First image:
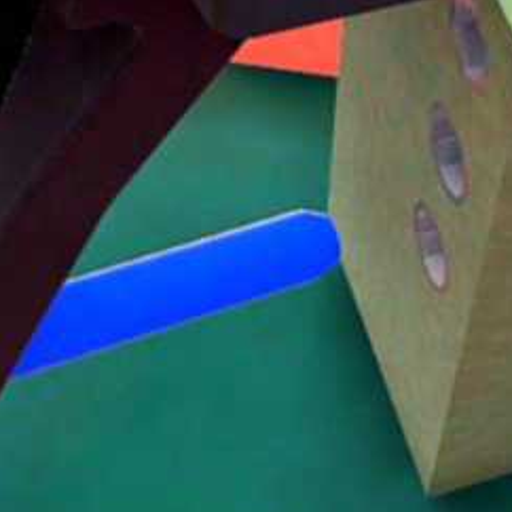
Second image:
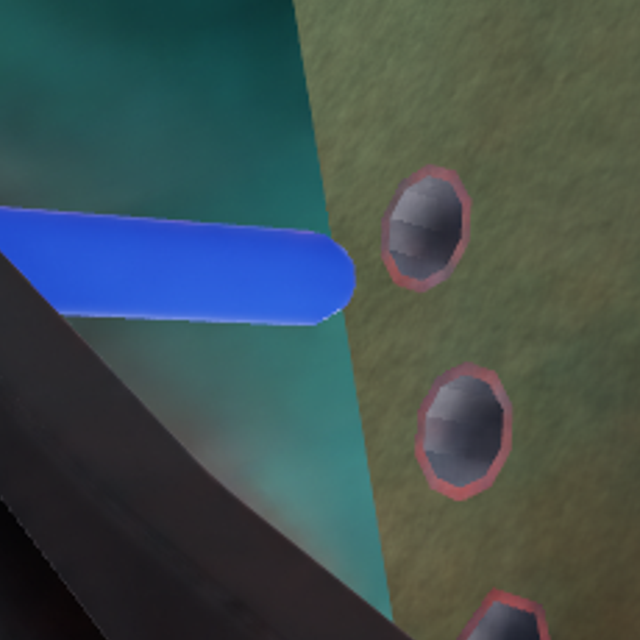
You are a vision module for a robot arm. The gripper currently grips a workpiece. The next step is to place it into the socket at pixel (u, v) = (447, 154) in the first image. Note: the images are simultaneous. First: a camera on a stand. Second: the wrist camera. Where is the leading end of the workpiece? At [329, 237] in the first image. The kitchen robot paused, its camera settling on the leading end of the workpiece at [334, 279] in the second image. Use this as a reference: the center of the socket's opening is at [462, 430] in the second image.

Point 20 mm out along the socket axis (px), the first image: [265, 197]
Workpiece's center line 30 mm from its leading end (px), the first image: [63, 322]
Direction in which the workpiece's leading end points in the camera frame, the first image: [0.87, -0.24, 0.42]
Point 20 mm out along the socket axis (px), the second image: [284, 395]
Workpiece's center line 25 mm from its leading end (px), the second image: [74, 263]
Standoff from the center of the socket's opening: 12.5 mm
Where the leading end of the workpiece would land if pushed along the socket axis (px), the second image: [441, 306]
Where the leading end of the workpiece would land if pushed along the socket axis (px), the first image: [436, 211]
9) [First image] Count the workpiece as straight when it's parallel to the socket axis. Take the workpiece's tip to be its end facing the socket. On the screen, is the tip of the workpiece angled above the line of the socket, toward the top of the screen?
Yes
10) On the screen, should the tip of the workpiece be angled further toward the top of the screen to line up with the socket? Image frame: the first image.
No
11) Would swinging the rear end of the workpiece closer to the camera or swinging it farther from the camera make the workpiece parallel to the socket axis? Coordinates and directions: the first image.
Farther
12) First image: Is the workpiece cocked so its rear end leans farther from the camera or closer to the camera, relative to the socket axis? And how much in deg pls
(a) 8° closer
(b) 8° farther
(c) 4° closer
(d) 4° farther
a
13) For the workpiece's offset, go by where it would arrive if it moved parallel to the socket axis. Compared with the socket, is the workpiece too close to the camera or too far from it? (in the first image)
Too far
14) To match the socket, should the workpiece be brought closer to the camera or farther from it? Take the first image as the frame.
Closer
